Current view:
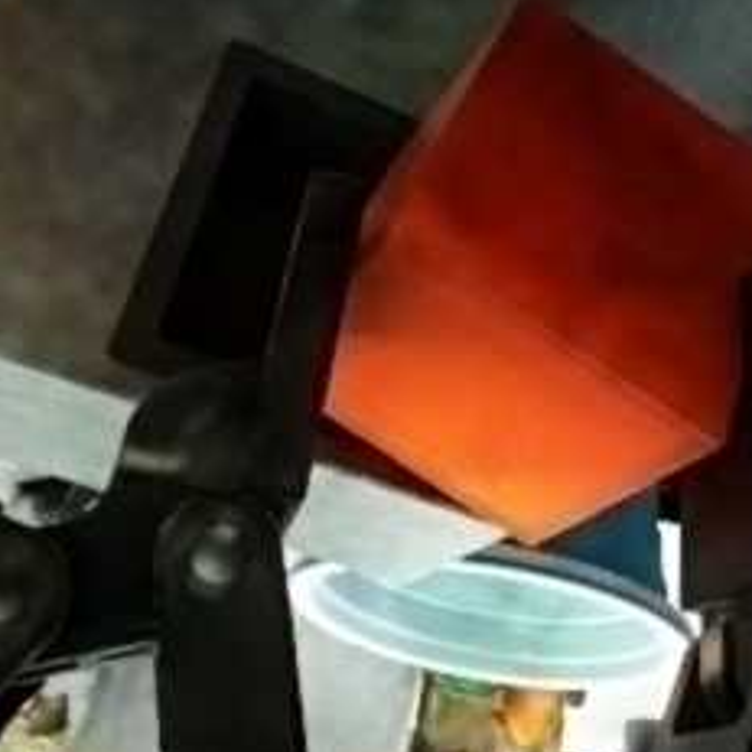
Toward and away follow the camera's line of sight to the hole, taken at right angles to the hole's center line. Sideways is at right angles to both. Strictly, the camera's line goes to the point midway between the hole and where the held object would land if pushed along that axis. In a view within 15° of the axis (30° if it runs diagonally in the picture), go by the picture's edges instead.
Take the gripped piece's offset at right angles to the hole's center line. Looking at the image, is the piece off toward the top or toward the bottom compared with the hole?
It's off toward the bottom of the image.

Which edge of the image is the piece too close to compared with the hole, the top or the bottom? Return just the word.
bottom

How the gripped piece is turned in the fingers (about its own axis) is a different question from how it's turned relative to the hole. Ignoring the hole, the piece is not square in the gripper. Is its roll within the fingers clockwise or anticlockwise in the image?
Clockwise

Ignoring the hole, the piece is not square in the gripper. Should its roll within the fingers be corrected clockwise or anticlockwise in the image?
Anticlockwise

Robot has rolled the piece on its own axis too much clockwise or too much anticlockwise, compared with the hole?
clockwise

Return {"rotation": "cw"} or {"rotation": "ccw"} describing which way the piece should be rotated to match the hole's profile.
{"rotation": "ccw"}
